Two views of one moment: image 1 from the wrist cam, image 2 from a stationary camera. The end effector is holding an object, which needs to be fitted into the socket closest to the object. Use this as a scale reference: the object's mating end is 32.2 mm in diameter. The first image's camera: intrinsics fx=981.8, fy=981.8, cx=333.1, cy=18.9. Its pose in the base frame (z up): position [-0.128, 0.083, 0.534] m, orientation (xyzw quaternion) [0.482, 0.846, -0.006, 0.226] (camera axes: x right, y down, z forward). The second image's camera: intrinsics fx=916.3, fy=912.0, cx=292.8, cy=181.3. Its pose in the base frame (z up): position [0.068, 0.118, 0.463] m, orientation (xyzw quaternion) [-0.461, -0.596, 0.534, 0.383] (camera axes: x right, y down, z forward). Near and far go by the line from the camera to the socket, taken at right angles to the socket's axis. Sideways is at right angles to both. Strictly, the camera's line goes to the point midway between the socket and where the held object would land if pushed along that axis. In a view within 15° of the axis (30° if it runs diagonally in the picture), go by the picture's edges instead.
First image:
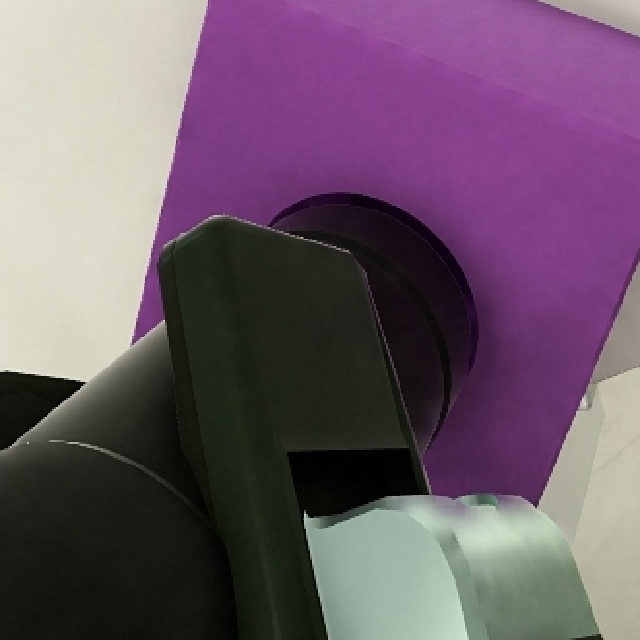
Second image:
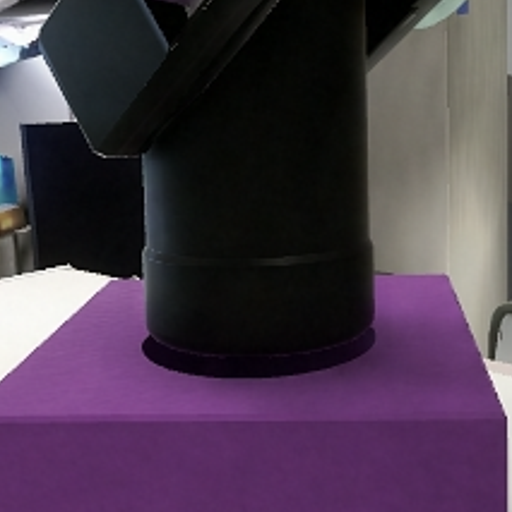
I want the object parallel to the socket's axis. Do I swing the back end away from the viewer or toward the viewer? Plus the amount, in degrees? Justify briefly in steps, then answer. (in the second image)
If it were straight, the object would be seen about 73° from end-on
It's seen about 76° from end-on
Its back end leans 76 - 73 = 3° away from the viewer, so its leading end points toward the viewer
So: 3° toward
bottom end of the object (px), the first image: (356, 316)
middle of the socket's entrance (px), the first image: (357, 310)
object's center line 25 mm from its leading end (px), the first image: (275, 416)
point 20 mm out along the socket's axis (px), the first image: (293, 394)
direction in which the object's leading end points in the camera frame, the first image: [0.37, -0.15, 0.92]
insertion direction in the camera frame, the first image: [0.39, -0.21, 0.90]
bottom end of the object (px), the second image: (261, 331)
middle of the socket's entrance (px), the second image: (259, 337)
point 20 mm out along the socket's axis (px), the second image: (253, 197)
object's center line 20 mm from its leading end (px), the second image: (256, 189)
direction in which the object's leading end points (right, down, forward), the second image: [0.03, 1.00, 0.08]
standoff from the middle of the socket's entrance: 1.0 mm
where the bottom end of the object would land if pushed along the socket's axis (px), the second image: (261, 338)
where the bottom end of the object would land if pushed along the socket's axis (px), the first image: (359, 312)
